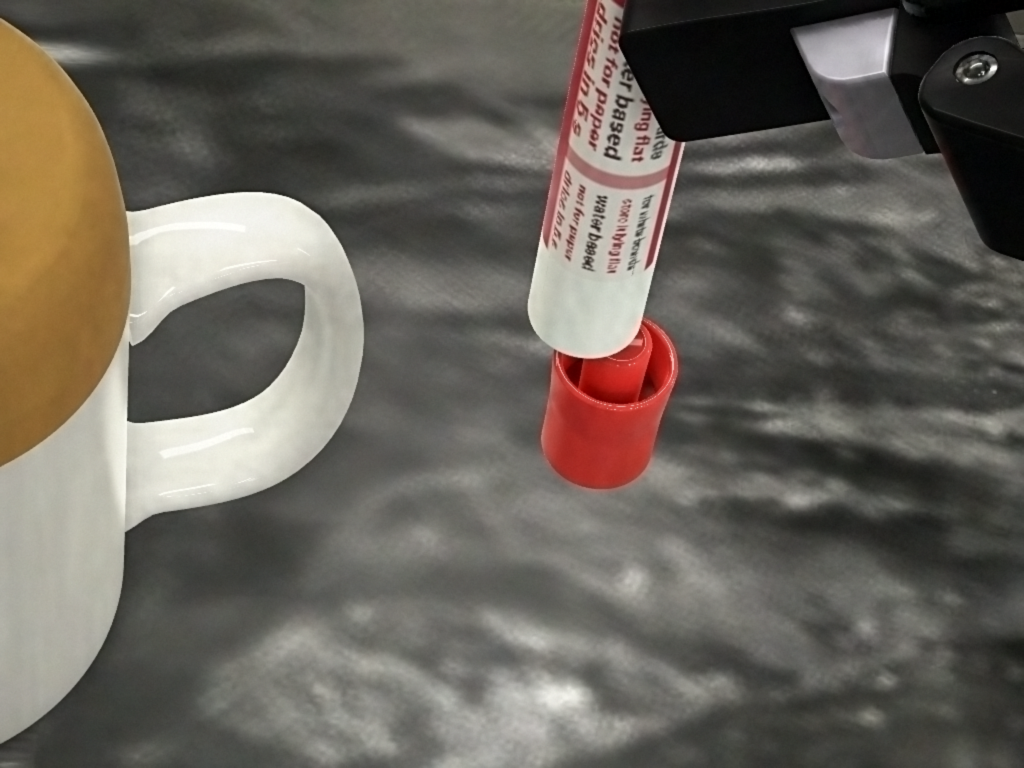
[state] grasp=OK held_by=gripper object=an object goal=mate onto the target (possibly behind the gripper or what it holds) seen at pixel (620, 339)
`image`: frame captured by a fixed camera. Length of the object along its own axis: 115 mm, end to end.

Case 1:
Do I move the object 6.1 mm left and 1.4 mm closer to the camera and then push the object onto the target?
Not yet. That move goes the wrong way. Move the object 6.1 mm right and 1.4 mm closer to the camera. Then push it straight on.
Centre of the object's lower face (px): [583, 314]
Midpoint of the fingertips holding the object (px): [659, 3]
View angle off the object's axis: 38 degrees
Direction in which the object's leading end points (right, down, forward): [-0.12, 0.59, 0.80]
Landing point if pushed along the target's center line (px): [582, 323]
